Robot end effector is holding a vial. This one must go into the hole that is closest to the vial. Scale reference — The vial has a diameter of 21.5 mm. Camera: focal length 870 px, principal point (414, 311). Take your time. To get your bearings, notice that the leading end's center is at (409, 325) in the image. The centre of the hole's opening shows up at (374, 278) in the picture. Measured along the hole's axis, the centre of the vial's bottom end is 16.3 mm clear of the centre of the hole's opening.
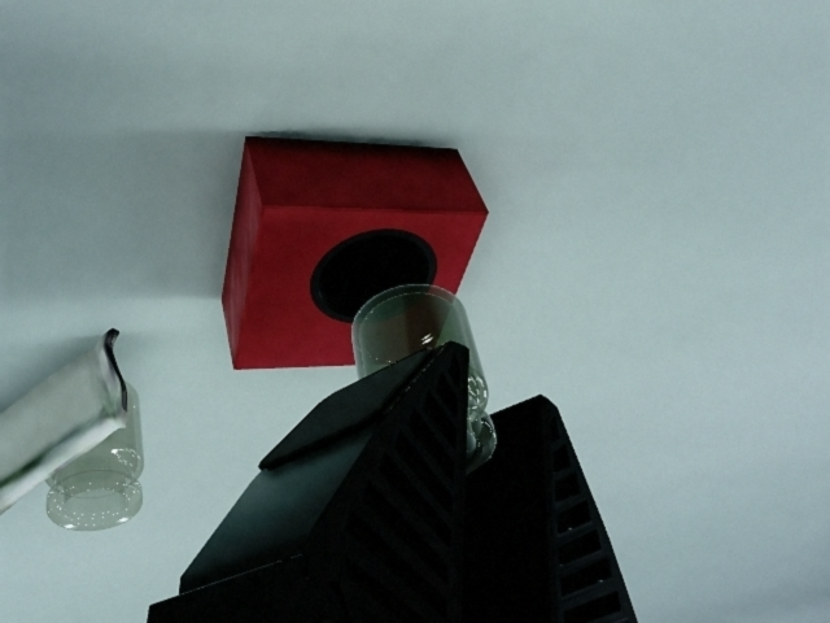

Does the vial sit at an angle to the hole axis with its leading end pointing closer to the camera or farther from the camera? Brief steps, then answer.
If it were straight, the vial would be seen about 50° from end-on
It's seen about 47° from end-on
Its tail end leans 50 - 47 = 3° closer to the camera, so its leading end points farther from the camera
Answer: farther

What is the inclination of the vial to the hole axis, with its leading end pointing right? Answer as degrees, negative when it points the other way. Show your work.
Leading end at (409, 325)
10 mm back along its center line: (417, 365)
If it were straight, that would be at (423, 366)
The difference has a component of 5.5 px left
At about 5.69 px/mm, that's 5.5 / 5.69 = 1.0 mm
Its tail end leans asin(1.0 / 10) = 6° that way, so its leading end points right
Answer: 6

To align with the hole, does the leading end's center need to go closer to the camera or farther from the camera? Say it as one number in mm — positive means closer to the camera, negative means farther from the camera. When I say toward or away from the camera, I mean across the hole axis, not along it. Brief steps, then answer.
Leading end at (409, 325), hole at (374, 278)
Gap along the axis ≈ 16.3 mm
Pushed straight in, it lands at (387, 264)
Its miss has a component of 8.9 px closer to the camera
Scale that way ≈ 3.51 px/mm
Offset = 8.9 / 3.51 = 2.5 mm
Answer: -2.5

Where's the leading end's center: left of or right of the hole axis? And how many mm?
3.3 mm right

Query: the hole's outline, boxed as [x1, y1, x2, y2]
[318, 235, 429, 318]
